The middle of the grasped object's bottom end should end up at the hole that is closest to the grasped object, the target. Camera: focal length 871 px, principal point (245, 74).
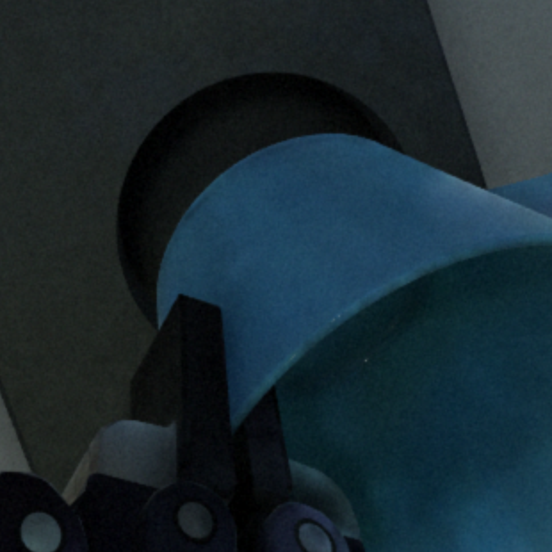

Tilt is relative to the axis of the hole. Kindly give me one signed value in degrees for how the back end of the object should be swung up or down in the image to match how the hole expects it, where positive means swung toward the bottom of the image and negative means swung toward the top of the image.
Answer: -20°
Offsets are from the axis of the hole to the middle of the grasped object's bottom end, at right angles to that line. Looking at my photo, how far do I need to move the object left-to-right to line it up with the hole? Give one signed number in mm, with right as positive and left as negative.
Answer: -2.4 mm
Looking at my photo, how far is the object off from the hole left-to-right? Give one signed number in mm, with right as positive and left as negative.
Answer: +2.4 mm
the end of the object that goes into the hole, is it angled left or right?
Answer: left
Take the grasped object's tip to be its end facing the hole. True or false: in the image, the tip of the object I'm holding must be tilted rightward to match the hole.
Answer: True
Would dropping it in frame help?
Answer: No
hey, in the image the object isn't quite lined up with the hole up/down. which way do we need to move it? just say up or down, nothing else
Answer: up
